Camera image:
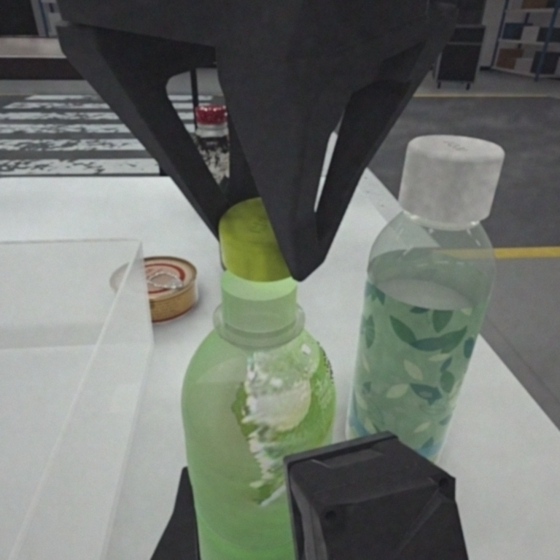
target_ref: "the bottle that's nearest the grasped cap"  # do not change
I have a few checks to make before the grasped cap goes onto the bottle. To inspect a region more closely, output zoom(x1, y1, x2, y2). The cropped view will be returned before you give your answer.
zoom(180, 180, 330, 330)
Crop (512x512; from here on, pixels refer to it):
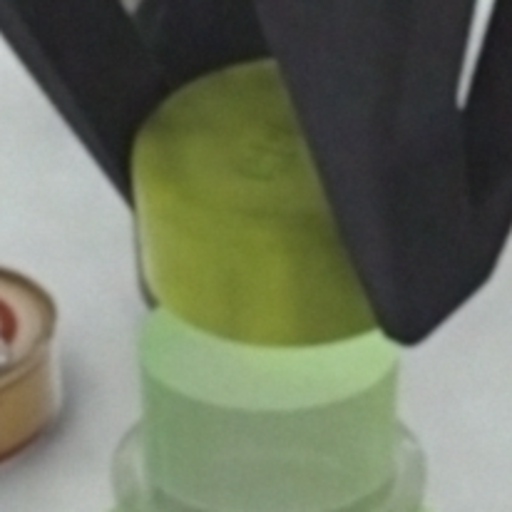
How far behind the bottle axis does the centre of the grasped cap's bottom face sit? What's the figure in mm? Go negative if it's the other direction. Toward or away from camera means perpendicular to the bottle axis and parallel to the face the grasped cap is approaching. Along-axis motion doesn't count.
8
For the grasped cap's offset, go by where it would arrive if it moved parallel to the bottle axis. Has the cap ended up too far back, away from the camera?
Yes
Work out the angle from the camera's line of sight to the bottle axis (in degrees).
59
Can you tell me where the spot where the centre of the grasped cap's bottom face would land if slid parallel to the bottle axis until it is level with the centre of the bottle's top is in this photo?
(294, 297)
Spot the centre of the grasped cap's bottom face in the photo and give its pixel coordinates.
(294, 248)
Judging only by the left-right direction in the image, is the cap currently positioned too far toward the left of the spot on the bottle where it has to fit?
No
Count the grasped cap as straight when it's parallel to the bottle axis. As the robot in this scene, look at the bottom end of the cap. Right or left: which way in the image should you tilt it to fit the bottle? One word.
left
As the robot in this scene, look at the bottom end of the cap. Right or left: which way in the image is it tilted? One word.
right
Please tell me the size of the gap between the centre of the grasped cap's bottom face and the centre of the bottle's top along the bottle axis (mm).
6
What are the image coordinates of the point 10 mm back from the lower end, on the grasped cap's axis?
(290, 166)
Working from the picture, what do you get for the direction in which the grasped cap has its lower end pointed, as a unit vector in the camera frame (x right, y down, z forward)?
[0.02, 0.75, 0.66]
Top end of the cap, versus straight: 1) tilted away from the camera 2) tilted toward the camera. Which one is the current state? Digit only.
2
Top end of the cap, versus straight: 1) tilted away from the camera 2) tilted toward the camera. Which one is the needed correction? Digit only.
1
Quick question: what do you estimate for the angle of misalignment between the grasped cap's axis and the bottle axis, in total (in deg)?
11
